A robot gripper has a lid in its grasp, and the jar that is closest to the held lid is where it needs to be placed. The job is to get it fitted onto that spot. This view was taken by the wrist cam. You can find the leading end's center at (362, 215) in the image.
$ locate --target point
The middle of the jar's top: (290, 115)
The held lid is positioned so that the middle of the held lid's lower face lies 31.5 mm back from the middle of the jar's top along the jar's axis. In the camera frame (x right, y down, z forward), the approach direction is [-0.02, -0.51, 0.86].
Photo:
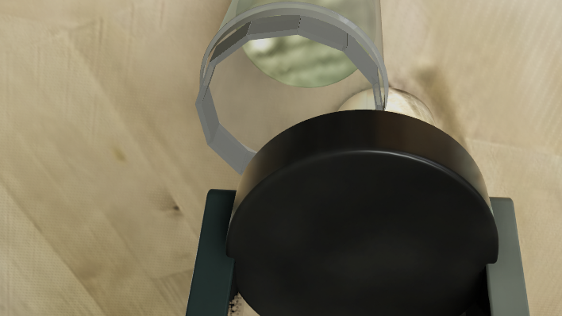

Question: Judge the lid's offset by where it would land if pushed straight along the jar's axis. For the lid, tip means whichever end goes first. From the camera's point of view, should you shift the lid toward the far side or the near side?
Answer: The near side

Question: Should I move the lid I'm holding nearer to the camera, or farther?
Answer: I should move it nearer.

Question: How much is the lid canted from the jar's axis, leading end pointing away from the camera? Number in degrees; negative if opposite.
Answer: -1.3

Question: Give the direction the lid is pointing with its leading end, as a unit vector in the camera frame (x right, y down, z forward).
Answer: [-0.03, -0.53, 0.85]

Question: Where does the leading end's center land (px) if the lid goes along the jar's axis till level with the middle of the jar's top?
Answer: (362, 129)
